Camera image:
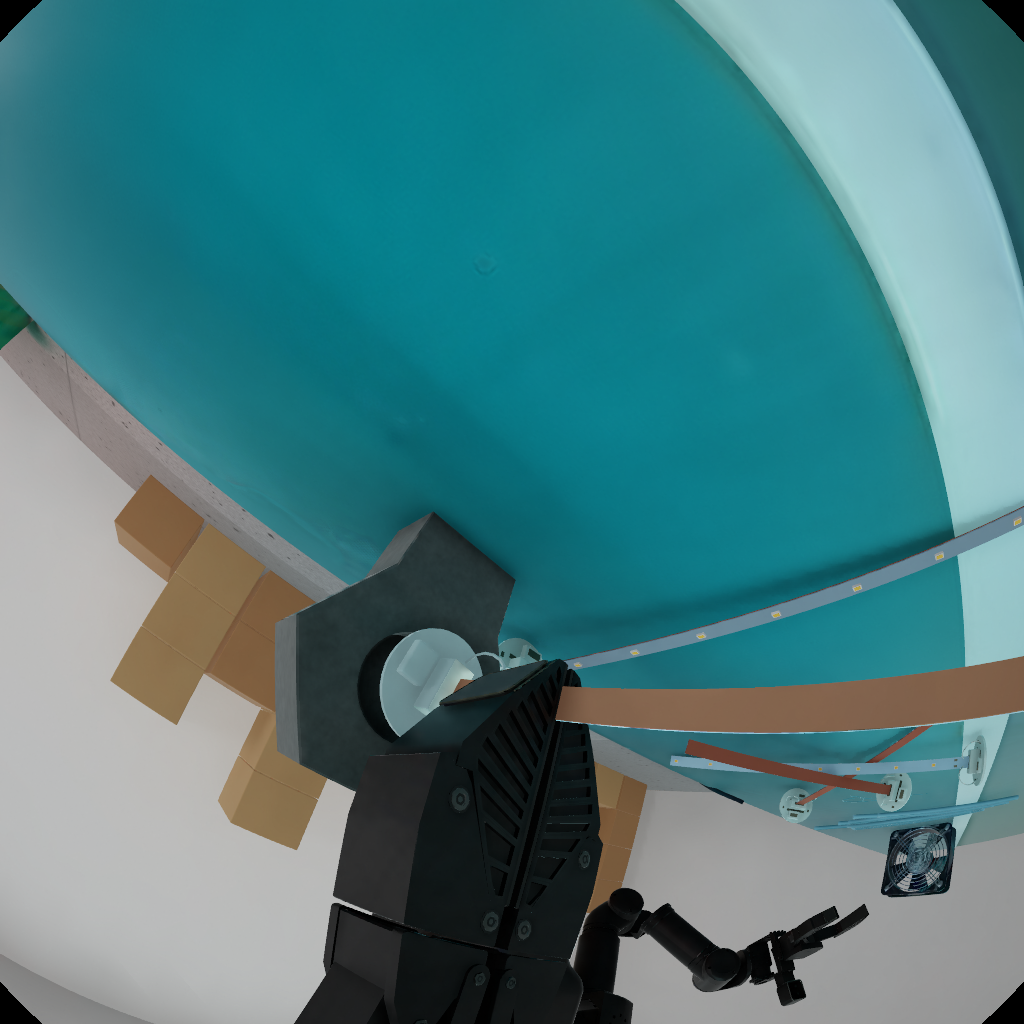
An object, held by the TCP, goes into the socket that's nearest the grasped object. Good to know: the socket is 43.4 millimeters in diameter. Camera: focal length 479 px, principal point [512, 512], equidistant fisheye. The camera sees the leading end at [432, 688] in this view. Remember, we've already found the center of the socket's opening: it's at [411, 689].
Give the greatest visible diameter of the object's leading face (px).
119 px
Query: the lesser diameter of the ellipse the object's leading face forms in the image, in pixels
100 px
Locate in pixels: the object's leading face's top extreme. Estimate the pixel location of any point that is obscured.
[434, 628]
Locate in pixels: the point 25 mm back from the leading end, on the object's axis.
[479, 694]
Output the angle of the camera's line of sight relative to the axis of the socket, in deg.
29 degrees
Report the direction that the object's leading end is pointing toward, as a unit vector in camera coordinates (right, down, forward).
[-0.69, 0.21, 0.69]
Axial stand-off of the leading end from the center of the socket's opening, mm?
16.6 mm
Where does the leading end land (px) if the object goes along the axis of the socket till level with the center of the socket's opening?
[409, 688]
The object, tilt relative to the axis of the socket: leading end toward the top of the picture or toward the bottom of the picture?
Up
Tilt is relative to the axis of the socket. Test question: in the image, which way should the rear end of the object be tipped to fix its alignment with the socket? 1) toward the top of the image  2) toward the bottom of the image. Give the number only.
1
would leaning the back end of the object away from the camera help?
no
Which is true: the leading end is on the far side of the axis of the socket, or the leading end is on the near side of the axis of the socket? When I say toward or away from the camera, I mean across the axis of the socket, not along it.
Near side
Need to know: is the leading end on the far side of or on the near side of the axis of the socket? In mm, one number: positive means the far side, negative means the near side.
-0.8
